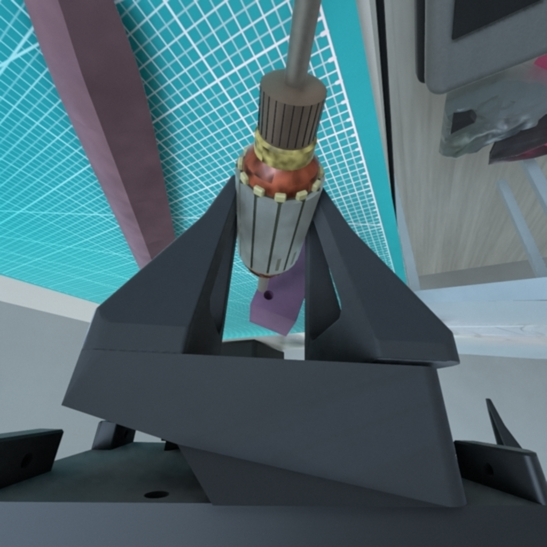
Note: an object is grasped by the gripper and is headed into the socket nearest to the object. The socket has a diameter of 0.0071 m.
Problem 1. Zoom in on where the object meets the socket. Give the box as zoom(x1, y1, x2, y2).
zoom(210, 240, 310, 340)
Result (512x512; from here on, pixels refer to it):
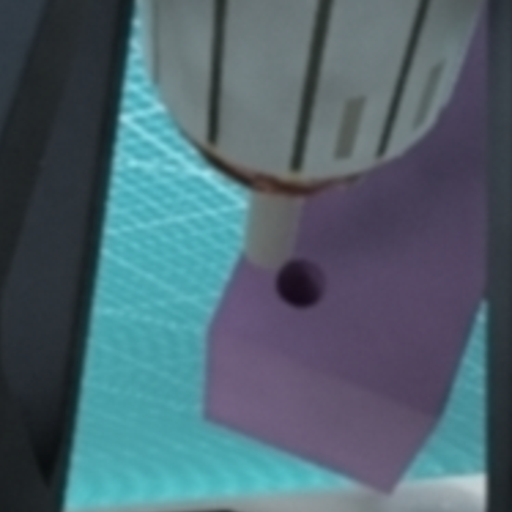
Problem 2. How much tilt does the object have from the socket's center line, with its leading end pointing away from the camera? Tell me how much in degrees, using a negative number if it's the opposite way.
-3.6
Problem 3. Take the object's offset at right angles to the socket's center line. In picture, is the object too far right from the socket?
No
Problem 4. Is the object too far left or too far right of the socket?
left
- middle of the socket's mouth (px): [301, 283]
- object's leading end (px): [267, 248]
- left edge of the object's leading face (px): [242, 243]
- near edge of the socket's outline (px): [296, 308]
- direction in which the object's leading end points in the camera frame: [-0.10, 0.47, 0.87]
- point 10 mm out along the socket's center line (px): [306, 257]
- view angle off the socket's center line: 20.7 degrees
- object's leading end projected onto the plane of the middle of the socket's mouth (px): [262, 280]
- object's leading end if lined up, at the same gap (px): [308, 252]
